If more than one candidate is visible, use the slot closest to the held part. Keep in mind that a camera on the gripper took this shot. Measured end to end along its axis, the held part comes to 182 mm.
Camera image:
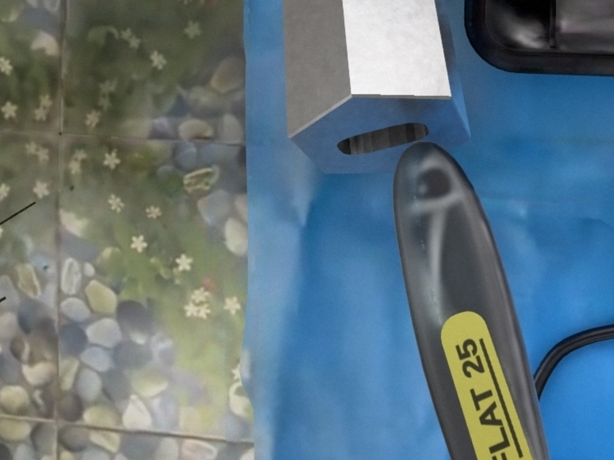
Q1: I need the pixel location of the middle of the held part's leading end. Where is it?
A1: (417, 143)

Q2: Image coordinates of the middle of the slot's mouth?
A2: (383, 139)

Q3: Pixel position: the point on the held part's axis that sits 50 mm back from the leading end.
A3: (478, 372)

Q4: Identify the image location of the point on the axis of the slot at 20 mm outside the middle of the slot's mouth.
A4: (392, 221)

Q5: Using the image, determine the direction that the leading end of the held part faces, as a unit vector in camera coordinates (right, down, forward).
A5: [-0.23, -0.82, 0.52]

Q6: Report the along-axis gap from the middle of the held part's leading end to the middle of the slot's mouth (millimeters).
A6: 3 mm

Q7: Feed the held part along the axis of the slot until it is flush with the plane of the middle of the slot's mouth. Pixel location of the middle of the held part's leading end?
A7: (415, 129)

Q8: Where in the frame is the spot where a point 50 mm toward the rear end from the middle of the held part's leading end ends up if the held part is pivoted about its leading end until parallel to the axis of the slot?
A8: (451, 378)

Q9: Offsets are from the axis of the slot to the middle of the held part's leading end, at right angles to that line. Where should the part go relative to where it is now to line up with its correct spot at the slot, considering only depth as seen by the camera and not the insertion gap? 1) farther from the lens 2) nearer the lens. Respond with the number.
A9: 1

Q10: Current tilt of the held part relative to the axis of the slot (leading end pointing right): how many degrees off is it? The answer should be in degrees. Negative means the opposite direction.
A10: -6

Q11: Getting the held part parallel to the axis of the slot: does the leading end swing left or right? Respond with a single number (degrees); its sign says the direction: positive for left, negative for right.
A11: -6

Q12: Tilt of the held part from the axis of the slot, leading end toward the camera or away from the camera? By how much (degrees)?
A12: 0°
